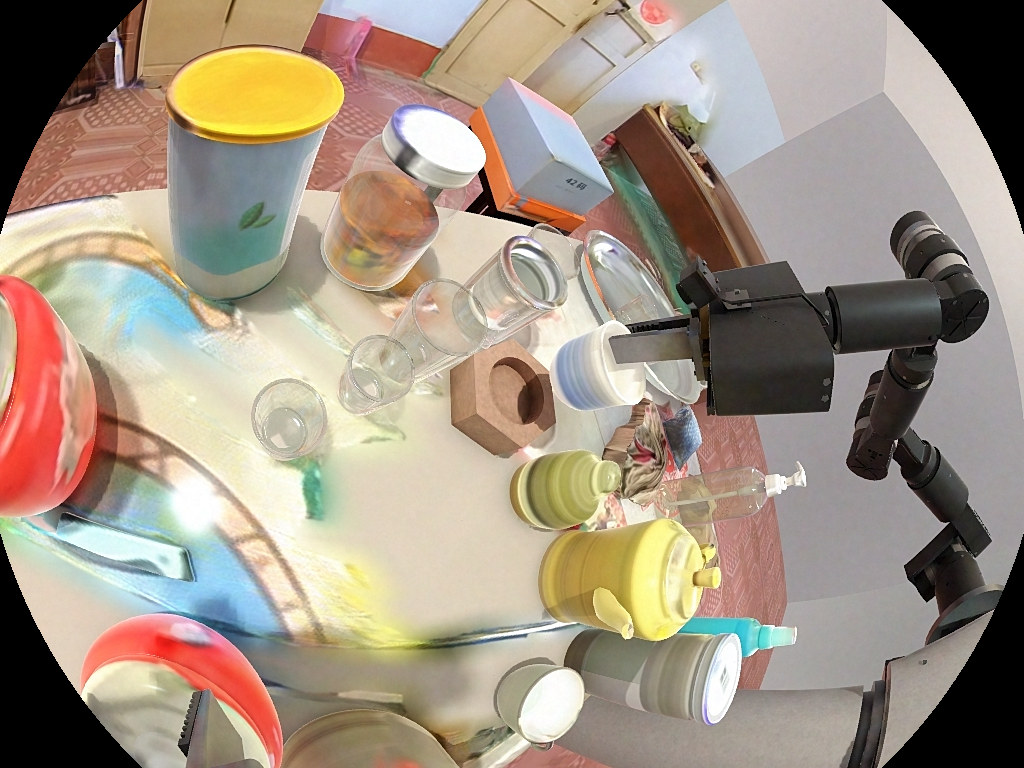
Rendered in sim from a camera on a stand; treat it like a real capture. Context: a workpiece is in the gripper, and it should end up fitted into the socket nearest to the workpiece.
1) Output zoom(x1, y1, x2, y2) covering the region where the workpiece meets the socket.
zoom(450, 250, 680, 480)
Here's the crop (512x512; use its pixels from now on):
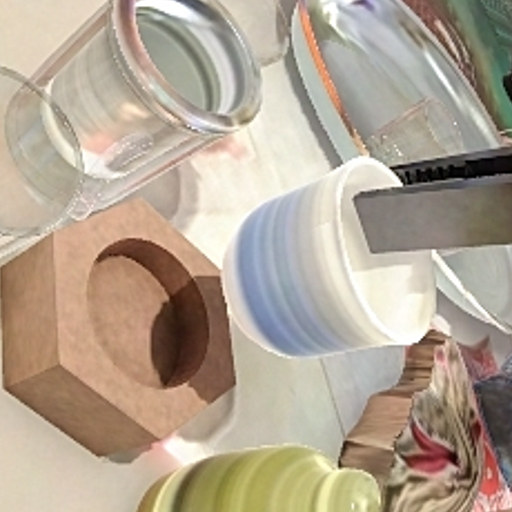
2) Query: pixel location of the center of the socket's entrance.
[151, 312]
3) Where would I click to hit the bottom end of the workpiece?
[256, 289]
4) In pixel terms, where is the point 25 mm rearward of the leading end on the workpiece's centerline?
[311, 272]
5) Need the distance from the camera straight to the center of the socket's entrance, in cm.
32.2 cm
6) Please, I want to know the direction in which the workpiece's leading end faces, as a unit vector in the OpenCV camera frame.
[-0.67, 0.23, 0.70]
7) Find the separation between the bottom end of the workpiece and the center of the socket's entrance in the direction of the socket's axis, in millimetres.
44.9
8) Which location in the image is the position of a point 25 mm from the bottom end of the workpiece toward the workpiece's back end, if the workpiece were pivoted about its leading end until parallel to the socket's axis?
[308, 267]
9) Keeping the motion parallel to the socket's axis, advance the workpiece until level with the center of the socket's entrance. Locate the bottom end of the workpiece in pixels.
[176, 324]
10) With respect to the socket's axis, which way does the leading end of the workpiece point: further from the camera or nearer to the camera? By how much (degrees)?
1 deg nearer
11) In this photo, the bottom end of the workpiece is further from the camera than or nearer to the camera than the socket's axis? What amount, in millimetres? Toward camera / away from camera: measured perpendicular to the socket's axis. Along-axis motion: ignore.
9.9 mm further
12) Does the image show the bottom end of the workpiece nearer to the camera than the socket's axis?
no
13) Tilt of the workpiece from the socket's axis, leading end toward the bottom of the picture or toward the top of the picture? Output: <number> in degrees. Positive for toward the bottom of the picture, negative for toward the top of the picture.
-5
